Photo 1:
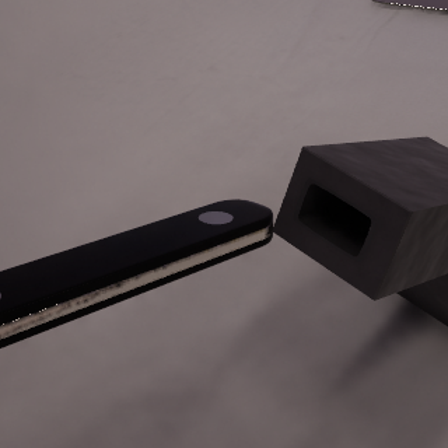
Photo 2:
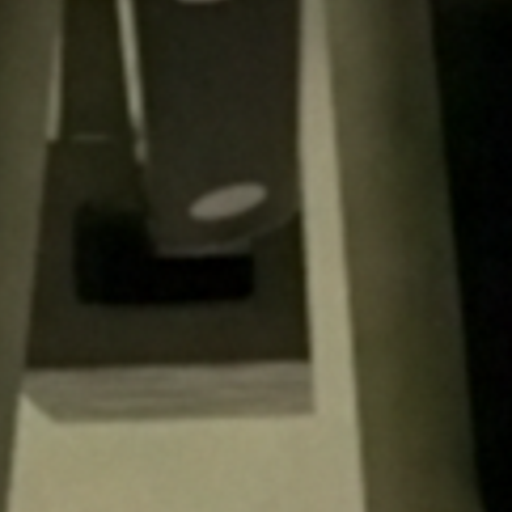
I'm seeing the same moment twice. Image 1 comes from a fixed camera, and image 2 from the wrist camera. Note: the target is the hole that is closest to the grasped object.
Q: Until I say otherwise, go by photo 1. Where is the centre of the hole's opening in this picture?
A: (333, 219)

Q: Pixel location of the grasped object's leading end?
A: (262, 215)

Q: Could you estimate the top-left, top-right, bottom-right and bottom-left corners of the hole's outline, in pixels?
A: (310, 180), (373, 219), (357, 259), (296, 219)

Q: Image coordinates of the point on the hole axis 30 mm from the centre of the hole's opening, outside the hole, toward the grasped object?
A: (238, 239)

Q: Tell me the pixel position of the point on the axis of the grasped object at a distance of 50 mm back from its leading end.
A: (33, 296)

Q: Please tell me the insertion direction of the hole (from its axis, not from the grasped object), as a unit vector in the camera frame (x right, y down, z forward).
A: [0.60, -0.11, 0.79]

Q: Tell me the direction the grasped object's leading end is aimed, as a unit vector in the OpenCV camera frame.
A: [0.67, -0.24, 0.71]

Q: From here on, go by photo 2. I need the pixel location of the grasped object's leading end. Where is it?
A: (221, 217)

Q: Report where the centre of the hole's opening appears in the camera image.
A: (162, 249)

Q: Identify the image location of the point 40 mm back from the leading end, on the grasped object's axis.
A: (214, 42)

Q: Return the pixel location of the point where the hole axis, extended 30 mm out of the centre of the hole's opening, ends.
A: (142, 197)

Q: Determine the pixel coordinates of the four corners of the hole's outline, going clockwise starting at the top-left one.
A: (71, 200), (250, 193), (255, 300), (73, 306)

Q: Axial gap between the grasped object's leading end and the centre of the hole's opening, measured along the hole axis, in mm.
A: 16 mm

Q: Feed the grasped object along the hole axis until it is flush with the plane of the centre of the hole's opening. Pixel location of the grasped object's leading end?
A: (227, 243)

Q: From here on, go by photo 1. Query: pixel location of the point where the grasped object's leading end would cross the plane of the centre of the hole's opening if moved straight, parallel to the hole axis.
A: (311, 207)

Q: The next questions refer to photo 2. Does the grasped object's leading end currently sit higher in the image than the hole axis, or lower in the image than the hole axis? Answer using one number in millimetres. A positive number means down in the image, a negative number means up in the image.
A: 0

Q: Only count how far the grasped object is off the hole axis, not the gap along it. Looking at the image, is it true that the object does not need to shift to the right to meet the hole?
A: Yes

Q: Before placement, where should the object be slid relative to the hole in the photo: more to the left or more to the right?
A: It should be slid more to the left.

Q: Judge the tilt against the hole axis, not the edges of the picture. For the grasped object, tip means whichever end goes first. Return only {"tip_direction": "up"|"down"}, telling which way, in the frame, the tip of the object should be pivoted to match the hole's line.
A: {"tip_direction": "up"}

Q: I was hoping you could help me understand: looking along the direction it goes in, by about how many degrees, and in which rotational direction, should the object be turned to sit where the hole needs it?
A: 13° clockwise

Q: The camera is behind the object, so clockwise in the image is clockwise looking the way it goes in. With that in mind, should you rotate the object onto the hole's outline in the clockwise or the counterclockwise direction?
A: Rotate it in the clockwise direction.

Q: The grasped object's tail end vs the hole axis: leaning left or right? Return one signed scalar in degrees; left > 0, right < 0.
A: -1
